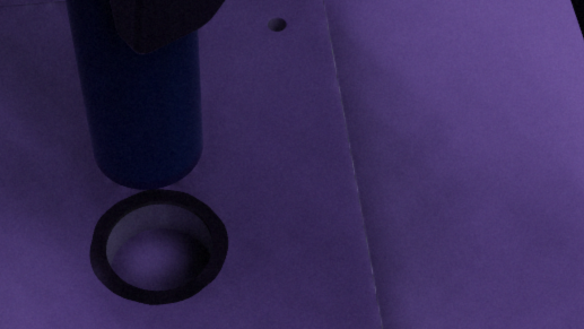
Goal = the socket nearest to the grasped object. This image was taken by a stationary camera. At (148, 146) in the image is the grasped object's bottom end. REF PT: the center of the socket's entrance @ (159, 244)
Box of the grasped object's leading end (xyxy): [93, 102, 203, 191]
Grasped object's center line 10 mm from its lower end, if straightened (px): (143, 101)
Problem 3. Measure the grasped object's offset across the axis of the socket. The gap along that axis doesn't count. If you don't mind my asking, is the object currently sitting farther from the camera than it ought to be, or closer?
farther
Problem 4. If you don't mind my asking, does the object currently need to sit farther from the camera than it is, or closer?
closer
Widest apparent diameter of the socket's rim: 107 px
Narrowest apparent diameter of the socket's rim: 89 px
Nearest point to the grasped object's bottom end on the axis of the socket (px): (150, 160)
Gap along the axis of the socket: 2.22 cm
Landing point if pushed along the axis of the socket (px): (156, 231)
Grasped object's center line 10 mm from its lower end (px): (143, 102)
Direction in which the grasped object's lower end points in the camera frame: [0.06, 0.52, 0.85]
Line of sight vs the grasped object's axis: 37°
